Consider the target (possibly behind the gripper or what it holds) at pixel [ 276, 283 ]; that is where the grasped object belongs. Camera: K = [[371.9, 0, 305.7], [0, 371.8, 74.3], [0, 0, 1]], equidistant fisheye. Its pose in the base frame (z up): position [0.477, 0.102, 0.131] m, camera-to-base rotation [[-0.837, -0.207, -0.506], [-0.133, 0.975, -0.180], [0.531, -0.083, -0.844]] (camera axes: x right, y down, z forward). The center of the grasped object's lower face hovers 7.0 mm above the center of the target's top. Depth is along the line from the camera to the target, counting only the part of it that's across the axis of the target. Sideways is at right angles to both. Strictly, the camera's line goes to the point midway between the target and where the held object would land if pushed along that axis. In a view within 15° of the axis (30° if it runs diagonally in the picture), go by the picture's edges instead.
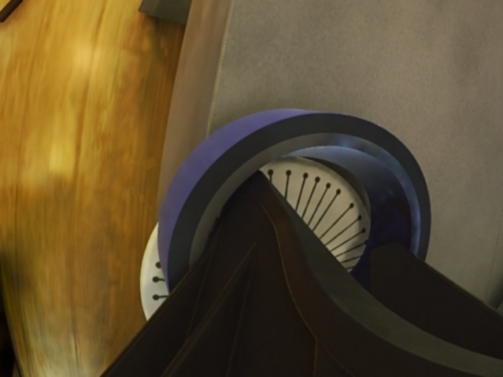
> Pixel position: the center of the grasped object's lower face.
[288, 236]
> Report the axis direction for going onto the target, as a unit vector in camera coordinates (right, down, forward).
[-0.53, 0.08, 0.84]
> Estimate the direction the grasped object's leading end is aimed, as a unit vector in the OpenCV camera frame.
[-0.47, 0.04, 0.88]
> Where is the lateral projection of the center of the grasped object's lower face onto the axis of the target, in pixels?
[284, 290]
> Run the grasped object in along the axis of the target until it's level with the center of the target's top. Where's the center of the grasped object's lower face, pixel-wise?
[279, 231]
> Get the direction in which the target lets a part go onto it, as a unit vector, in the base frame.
[0.00, 0.00, -1.00]
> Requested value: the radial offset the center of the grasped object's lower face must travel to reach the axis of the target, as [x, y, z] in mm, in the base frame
[-1.5, 22.4, 0.0]
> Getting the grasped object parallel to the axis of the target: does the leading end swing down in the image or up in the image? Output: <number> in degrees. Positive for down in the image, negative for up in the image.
5
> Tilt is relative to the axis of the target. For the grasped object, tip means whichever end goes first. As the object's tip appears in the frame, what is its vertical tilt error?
Tip tilted up
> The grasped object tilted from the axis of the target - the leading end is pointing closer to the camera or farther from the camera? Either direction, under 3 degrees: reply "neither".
neither
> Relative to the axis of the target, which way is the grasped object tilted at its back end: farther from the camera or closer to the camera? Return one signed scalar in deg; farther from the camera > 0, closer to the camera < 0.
-1
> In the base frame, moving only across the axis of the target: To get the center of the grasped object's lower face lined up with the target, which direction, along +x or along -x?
-x
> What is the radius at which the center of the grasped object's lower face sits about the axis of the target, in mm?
22 mm
